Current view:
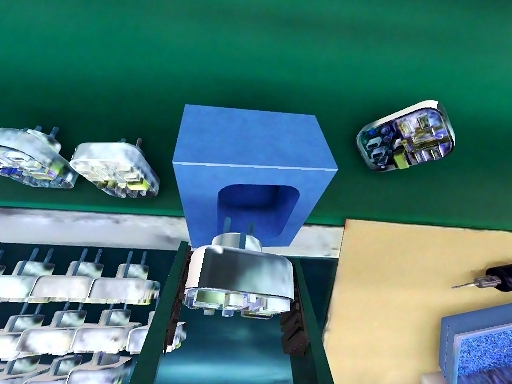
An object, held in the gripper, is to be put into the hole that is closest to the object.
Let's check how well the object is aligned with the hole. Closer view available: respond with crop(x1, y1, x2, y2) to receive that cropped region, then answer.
crop(130, 110, 340, 320)
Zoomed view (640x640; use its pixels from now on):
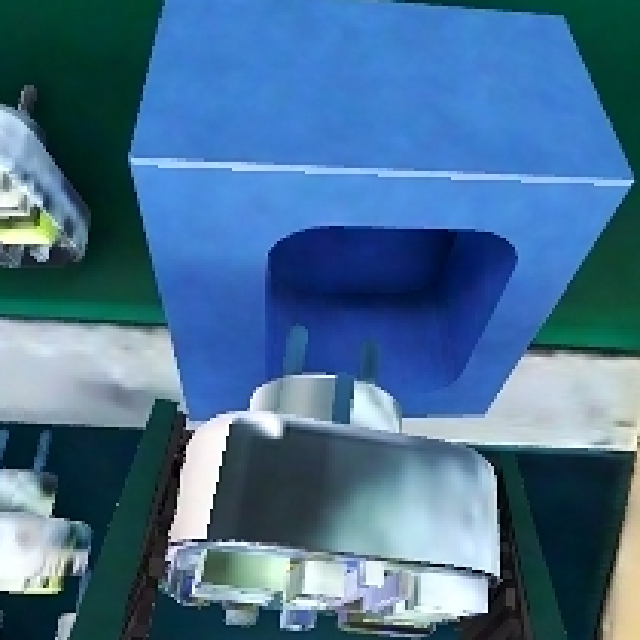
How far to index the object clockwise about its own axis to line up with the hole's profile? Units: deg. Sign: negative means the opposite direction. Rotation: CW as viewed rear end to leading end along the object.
-9
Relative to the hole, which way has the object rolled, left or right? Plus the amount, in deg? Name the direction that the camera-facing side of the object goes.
right, 9 degrees
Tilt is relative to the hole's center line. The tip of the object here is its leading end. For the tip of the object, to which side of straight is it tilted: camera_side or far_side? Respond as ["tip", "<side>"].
["tip", "camera_side"]
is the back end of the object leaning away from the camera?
yes
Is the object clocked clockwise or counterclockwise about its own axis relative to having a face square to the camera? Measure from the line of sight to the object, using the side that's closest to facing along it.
clockwise
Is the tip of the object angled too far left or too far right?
Too far right
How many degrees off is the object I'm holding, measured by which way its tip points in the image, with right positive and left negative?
8°
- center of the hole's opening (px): (378, 327)
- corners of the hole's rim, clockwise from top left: (264, 223), (534, 231), (451, 394), (265, 396)
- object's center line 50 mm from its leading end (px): (312, 542)
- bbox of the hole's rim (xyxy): [264, 223, 534, 396]
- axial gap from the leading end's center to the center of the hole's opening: 1.7 mm
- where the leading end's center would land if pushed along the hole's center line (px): (335, 327)
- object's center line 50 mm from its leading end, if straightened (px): (343, 539)
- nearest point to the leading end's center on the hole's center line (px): (378, 333)
